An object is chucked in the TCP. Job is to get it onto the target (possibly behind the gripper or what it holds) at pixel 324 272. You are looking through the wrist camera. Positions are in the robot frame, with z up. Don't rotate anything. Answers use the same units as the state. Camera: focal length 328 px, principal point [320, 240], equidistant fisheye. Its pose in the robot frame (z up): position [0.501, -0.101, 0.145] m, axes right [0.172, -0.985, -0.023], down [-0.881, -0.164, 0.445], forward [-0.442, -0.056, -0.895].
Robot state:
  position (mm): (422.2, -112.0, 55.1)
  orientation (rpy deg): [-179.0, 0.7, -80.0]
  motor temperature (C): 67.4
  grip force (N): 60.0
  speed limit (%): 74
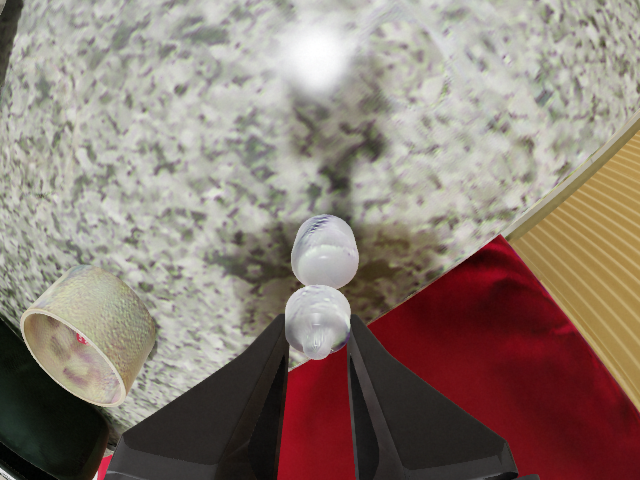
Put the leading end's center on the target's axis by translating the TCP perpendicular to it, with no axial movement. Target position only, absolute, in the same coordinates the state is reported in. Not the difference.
(424.4, -113.7, 55.1)
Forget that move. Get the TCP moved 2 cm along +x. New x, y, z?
(442.2, -112.0, 55.1)
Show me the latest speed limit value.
74%
